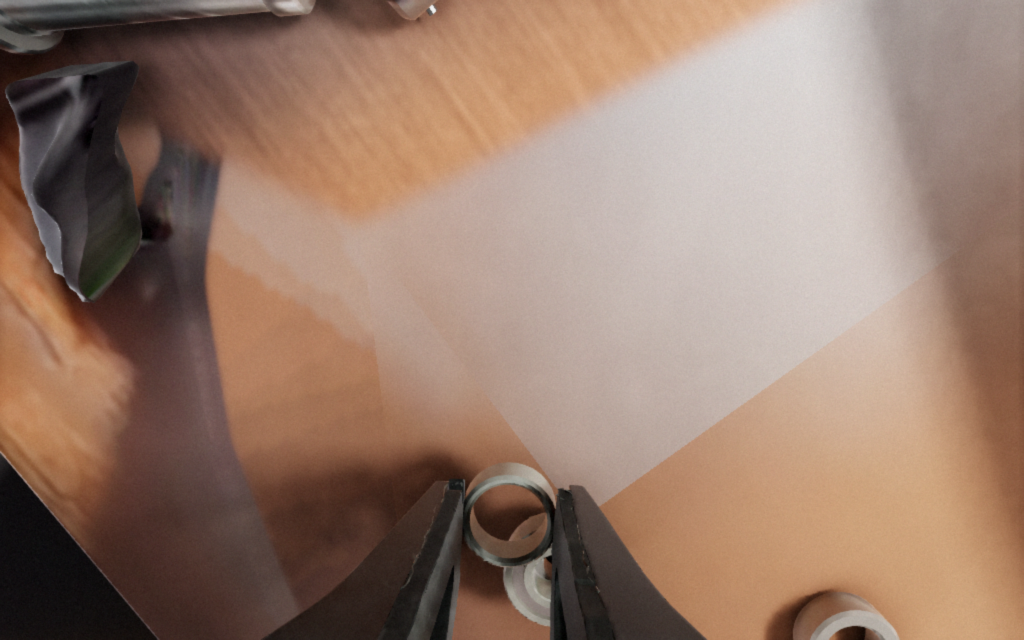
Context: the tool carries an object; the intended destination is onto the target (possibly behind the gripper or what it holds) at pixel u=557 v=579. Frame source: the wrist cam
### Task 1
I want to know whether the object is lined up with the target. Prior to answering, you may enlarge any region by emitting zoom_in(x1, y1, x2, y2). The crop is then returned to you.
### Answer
zoom_in(310, 230, 720, 640)
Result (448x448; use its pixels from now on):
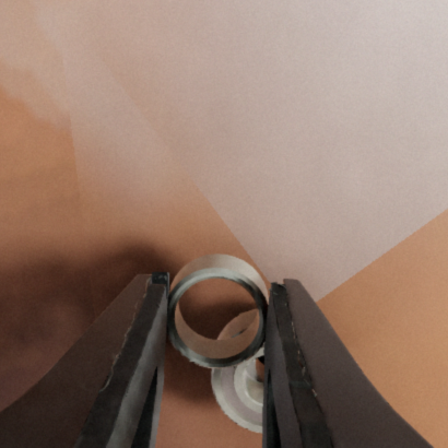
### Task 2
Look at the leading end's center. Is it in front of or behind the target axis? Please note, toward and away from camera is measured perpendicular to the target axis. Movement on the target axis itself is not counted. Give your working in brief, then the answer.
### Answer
Leading end at [218, 300], target at [270, 381]
Gap along the axis ≈ 1.9 mm
Pushed straight on, it lands at [218, 295]
Its miss has a component of 87.4 px toward the viewer
Scale that way ≈ 5.22 px/mm
Offset = 87.4 / 5.22 = 16.7 mm
Answer: in front
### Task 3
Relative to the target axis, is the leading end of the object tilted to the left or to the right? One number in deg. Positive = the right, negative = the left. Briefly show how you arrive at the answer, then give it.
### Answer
Leading end at [218, 300]
10 mm back along its center line: [215, 330]
If it were straight, that would be at [216, 330]
The difference has a component of 1.1 px to the left
At about 6.31 px/mm, that's 1.1 / 6.31 = 0.2 mm
Its rear end leans asin(0.2 / 10) = 1° that way, so its leading end points to the right
Answer: +1
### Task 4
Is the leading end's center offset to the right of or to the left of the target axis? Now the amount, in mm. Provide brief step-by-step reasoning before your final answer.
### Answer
Leading end at [218, 300], target at [270, 381]
Gap along the axis ≈ 1.9 mm
Pushed straight on, it lands at [218, 295]
Its miss has a component of 48.2 px to the left
Scale that way ≈ 5.54 px/mm
Offset = 48.2 / 5.54 = 8.7 mm
Answer: 8.7 mm left
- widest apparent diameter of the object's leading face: 100 px
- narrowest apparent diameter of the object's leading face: 94 px
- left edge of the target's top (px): [210, 383]
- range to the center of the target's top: 11.6 cm
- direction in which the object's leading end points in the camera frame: [0.04, -0.12, 0.99]
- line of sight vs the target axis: 33 deg
